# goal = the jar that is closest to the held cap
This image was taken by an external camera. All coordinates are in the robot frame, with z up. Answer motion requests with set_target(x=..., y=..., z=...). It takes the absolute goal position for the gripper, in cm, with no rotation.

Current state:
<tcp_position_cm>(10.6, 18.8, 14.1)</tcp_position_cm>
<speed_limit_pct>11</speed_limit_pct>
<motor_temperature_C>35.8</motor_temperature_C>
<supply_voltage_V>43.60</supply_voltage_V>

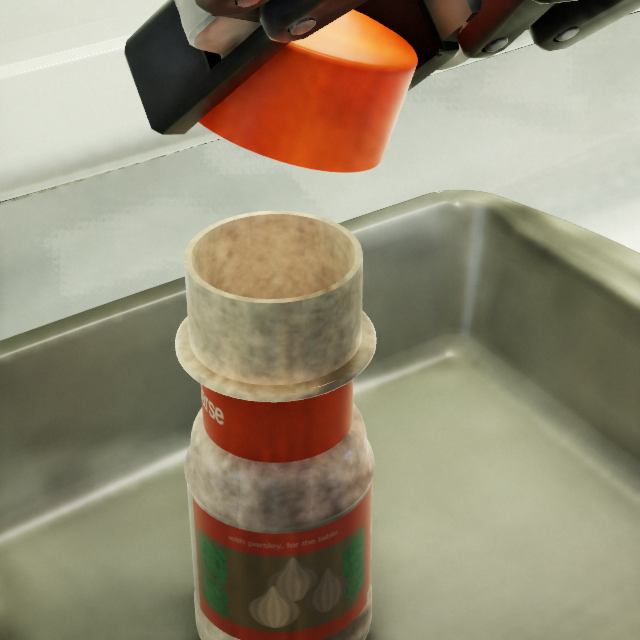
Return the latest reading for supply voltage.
43.60 V

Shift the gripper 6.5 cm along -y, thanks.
set_target(x=10.6, y=12.3, z=14.1)
